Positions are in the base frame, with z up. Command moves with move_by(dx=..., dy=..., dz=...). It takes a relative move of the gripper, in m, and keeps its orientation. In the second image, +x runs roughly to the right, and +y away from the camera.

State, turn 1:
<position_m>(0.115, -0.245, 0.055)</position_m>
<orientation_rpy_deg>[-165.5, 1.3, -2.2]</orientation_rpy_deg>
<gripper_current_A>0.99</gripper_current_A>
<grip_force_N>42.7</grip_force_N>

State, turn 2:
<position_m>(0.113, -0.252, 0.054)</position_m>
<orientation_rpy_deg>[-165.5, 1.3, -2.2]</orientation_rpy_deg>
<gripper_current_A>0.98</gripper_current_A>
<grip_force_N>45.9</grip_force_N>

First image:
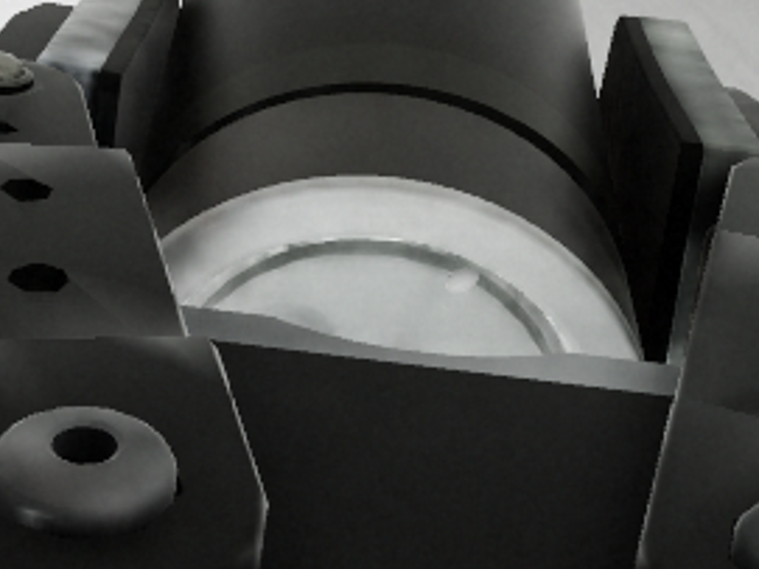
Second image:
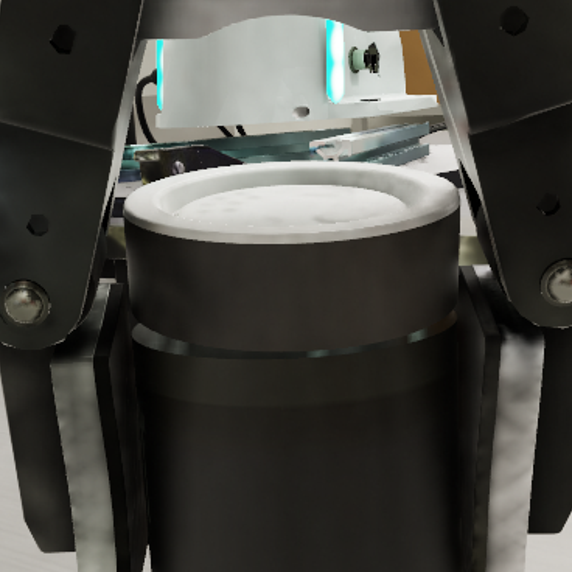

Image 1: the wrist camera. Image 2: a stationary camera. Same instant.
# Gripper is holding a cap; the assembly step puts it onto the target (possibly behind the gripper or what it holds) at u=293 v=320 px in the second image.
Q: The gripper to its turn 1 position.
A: move_by(dx=0.002, dy=0.007, dz=0.001)

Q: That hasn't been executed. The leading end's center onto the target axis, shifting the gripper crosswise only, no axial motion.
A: move_by(dx=0.000, dy=-0.001, dz=0.000)
